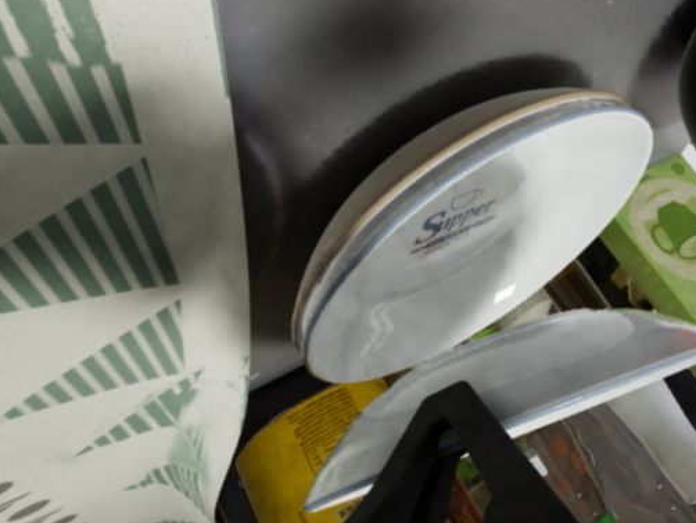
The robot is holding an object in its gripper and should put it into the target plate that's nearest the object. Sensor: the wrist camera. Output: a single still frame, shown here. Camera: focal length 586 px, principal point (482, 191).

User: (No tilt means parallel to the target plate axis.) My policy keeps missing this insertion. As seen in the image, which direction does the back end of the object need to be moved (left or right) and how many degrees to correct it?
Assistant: Right, 15 degrees
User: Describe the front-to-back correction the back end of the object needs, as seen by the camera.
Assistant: Leaning toward the camera
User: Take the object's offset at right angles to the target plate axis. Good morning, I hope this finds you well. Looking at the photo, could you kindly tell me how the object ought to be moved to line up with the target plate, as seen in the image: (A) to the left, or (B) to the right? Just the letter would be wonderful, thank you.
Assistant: B
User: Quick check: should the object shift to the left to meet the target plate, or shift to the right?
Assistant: It should shift to the right.
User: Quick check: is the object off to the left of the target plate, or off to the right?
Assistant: It's off to the left.
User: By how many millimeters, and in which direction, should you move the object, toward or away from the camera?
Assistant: 28.3 mm away from the camera
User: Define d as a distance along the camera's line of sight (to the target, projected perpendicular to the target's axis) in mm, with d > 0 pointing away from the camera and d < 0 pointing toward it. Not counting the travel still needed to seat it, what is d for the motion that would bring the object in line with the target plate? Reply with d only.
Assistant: 28.3
